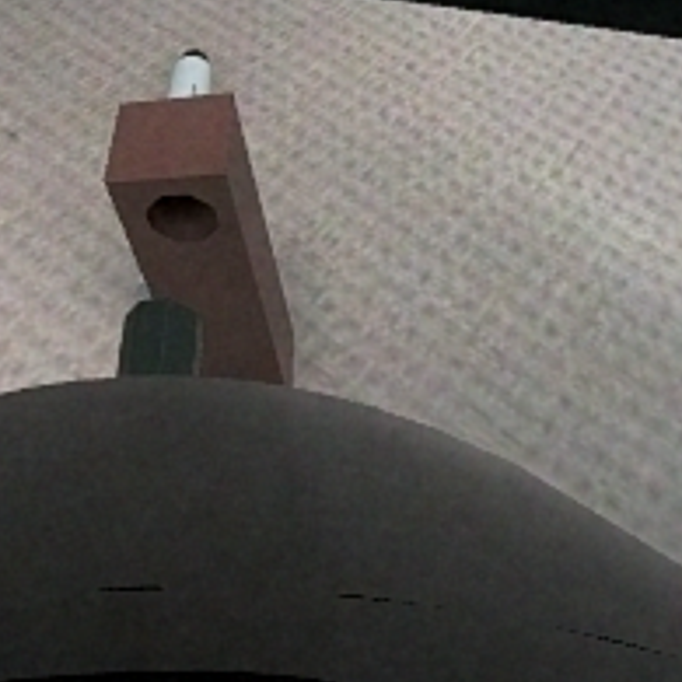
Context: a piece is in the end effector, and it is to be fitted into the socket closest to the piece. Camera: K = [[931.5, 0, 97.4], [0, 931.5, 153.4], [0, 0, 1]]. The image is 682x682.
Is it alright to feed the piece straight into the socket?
Not yet. Swing the piece's rear end 7° further from the camera, pivoting on its leading end. Shift the piece 1 mm to the right and 4 mm further from the camera. Then slide it straight in.
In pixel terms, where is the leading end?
(163, 323)
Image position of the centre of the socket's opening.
(182, 218)
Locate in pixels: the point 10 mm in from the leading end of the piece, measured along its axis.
(159, 362)
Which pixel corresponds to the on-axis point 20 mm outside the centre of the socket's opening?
(172, 289)
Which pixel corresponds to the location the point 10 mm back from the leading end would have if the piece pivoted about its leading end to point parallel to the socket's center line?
(157, 366)
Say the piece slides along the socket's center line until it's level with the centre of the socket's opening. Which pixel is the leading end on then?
(179, 207)
